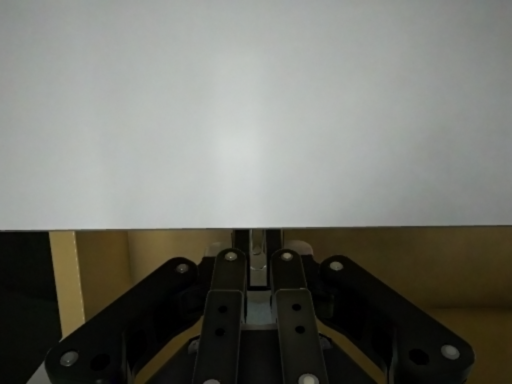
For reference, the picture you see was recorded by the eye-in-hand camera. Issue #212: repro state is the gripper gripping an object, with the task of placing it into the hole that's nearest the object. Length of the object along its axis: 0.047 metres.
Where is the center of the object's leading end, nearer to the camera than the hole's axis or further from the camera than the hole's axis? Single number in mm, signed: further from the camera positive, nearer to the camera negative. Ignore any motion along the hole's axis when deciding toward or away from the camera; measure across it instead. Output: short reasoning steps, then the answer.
Leading end at (257, 271), hole at (258, 288)
Gap along the axis ≈ 11.0 mm
Pushed straight in, it lands at (257, 290)
Its miss has a component of 2.3 px nearer to the camera
Scale that way ≈ 0.87 px/mm
Offset = 2.3 / 0.87 = 2.6 mm
So: -2.6

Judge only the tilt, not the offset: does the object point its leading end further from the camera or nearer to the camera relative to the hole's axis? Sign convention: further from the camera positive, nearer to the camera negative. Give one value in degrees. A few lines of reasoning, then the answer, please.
Leading end at (257, 271)
20 mm back along its center line: (258, 236)
If it were straight, that would be at (258, 234)
The difference has a component of 2.0 px nearer to the camera
At about 0.67 px/mm, that's 2.0 / 0.67 = 3.0 mm
Its rear end leans asin(3.0 / 20) = 9° that way, so its leading end points further from the camera
So: 9

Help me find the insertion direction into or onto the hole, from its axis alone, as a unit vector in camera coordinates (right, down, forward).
[0.00, 0.97, 0.23]

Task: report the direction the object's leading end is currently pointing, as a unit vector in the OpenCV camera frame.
[0.00, 0.93, 0.38]

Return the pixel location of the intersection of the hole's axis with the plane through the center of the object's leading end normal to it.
(258, 268)

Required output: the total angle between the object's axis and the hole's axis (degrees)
9
